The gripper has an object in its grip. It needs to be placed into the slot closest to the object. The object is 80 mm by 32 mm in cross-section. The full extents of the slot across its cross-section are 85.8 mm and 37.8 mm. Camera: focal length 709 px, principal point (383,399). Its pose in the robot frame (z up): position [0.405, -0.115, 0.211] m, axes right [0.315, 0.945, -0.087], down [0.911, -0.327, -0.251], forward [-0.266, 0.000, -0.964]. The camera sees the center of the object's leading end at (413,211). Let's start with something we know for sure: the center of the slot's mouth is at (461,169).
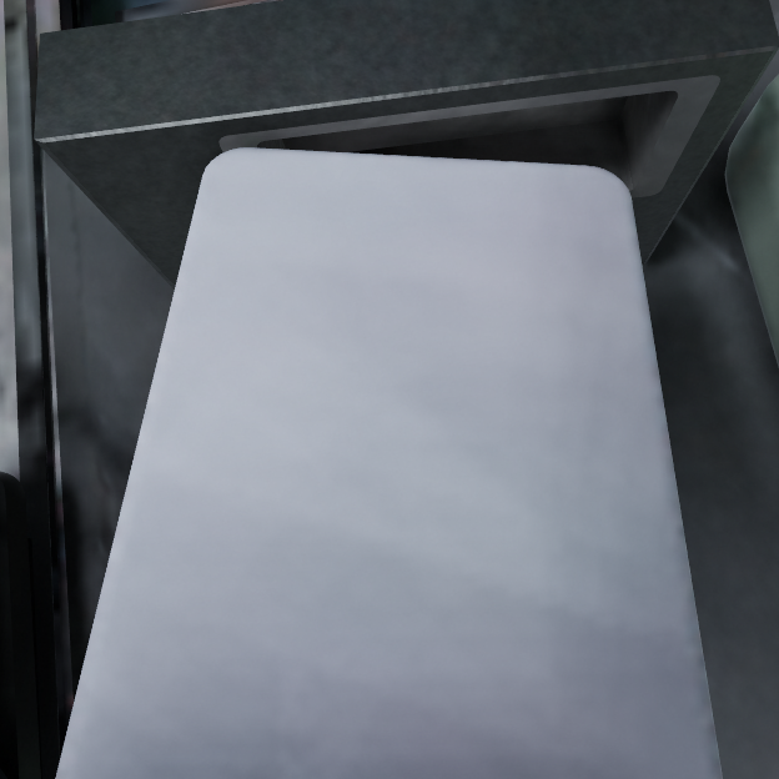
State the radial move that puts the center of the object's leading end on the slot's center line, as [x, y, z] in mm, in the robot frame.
[2.9, 11.6, -9.7]
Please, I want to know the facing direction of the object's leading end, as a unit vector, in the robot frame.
[-0.91, 0.34, -0.25]
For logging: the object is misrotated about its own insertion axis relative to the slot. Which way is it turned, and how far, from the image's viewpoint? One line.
clockwise 6 degrees
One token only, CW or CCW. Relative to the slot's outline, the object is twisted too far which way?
CW
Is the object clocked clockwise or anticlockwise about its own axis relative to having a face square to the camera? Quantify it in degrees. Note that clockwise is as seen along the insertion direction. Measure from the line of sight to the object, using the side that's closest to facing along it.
clockwise, 1°
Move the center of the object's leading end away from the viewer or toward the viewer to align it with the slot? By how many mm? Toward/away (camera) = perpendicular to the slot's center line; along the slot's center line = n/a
away, 10.3 mm
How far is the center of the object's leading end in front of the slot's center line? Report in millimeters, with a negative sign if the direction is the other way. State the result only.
10.3
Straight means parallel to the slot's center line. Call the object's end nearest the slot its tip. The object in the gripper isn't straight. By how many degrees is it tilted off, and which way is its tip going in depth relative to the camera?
15°, tip away from the camera
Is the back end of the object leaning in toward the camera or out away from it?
toward
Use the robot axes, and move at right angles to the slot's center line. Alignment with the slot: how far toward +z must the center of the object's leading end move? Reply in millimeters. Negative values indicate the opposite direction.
-9.7
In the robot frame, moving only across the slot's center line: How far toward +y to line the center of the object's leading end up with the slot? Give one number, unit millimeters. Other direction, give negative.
11.6
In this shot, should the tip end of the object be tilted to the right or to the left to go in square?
It should be tilted to the left.
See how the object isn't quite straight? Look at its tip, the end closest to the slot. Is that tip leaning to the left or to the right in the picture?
Right
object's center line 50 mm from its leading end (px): (404,425)
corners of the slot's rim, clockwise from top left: (254,142), (681,89), (633,191), (293,230)
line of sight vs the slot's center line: 58°
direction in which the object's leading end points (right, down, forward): [0.05, -0.87, 0.48]
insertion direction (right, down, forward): [-0.08, -0.96, 0.26]
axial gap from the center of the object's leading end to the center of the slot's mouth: 14.8 mm
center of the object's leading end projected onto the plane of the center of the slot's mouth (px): (407,150)
